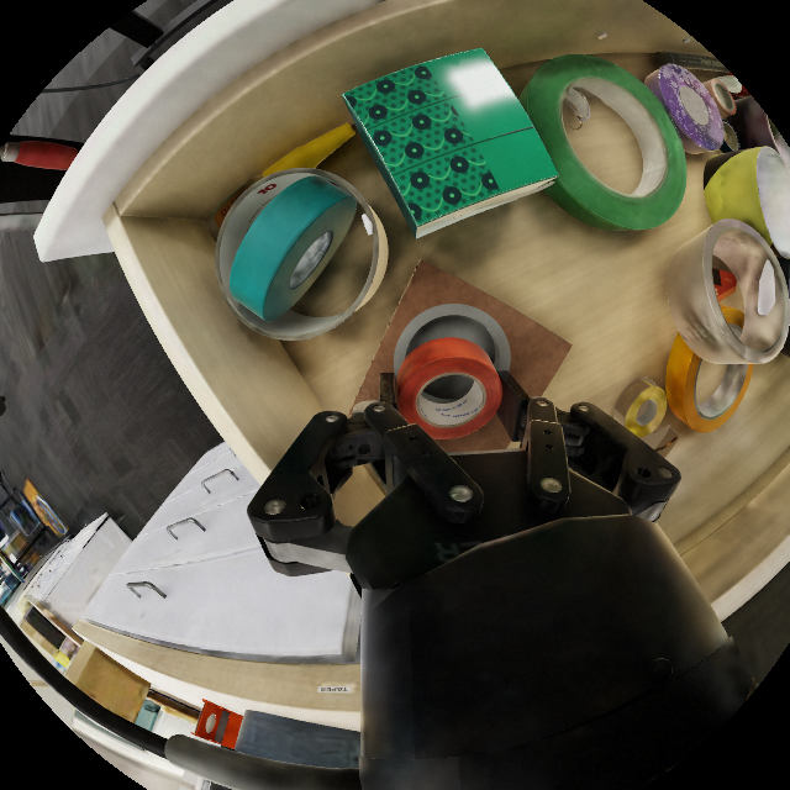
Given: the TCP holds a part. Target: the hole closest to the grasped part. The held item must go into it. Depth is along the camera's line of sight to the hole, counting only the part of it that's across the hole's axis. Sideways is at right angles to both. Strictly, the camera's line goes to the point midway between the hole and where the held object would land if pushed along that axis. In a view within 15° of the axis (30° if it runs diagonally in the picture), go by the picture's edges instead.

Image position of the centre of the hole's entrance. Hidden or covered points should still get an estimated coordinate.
(453, 363)
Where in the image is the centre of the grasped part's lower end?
(445, 380)
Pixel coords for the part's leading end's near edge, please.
(430, 339)
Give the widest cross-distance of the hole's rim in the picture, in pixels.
96 px
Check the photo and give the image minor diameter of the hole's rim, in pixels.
91 px
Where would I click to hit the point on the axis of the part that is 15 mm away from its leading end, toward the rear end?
(450, 397)
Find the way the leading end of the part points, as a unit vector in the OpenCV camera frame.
[-0.02, -0.61, 0.79]
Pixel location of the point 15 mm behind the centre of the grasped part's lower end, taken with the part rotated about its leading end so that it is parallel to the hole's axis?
(448, 391)
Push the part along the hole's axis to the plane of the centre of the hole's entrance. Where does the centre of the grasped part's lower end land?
(444, 375)
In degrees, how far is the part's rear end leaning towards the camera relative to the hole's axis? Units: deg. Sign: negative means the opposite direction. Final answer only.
-14
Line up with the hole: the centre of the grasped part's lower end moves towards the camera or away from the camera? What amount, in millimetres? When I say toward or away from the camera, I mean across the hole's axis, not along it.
towards, 5.1 mm
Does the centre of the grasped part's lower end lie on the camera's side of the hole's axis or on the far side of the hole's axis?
far side
